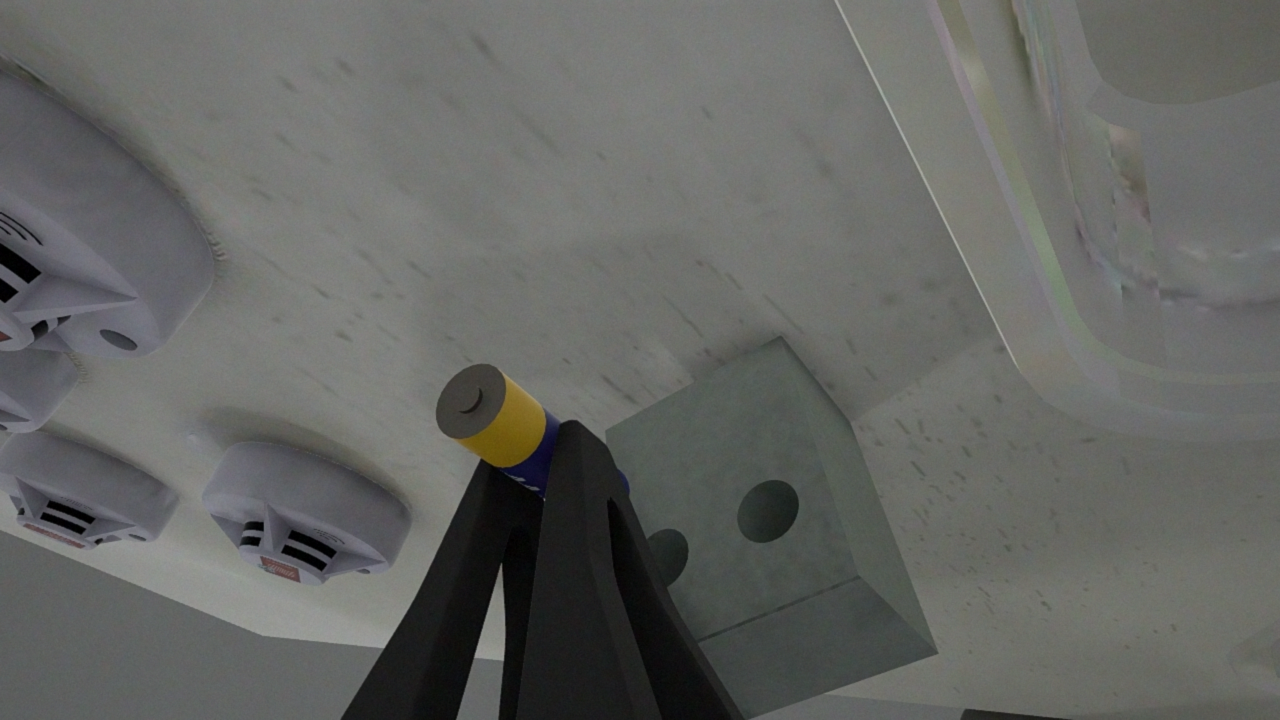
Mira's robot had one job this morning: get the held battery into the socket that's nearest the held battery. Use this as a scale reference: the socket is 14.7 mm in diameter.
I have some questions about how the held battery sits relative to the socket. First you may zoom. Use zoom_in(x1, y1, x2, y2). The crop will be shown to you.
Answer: zoom_in(450, 320, 770, 640)
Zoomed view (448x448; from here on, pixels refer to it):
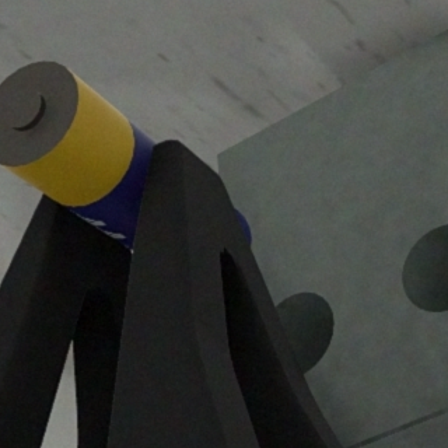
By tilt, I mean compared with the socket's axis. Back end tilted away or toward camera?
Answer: toward
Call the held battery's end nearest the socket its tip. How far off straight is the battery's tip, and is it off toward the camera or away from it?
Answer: 16°, away from the camera
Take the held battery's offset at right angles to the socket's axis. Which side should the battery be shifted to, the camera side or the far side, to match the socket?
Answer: The camera side, 4.4 mm.
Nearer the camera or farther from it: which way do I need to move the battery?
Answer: Nearer the camera.
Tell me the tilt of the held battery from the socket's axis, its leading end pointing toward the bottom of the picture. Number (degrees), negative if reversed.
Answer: -1
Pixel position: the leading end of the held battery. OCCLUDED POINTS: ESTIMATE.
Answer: (211, 247)
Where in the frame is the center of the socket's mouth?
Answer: (295, 334)
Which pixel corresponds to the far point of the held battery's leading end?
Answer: (182, 225)
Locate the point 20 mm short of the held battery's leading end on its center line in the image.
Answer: (148, 200)
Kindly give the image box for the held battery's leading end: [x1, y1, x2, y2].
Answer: [172, 205, 252, 290]
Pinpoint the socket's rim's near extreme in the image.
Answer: (323, 356)
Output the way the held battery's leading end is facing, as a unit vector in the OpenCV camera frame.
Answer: [0.40, 0.47, 0.79]
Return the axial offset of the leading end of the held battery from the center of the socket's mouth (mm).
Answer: 21.4
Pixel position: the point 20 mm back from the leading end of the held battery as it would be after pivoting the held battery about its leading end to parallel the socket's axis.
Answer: (126, 182)
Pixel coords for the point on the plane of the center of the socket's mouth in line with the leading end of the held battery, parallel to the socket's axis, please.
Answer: (290, 306)
